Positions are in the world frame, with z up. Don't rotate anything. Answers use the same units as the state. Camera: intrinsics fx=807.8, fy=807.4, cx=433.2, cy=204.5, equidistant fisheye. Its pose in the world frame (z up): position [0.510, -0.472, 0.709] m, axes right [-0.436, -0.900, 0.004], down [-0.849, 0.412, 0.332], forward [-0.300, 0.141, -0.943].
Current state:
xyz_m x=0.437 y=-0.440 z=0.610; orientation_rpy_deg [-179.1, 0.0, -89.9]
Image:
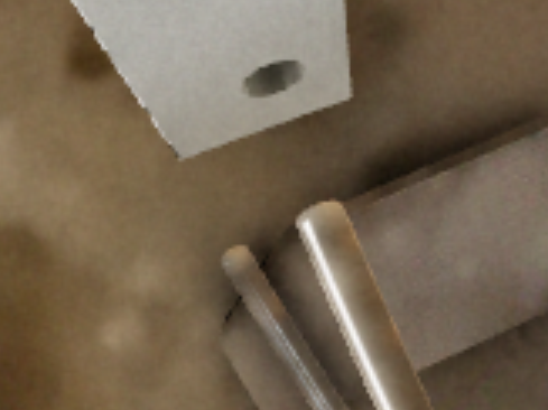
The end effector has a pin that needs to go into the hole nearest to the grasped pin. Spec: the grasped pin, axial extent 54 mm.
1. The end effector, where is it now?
x=0.437 y=-0.440 z=0.610
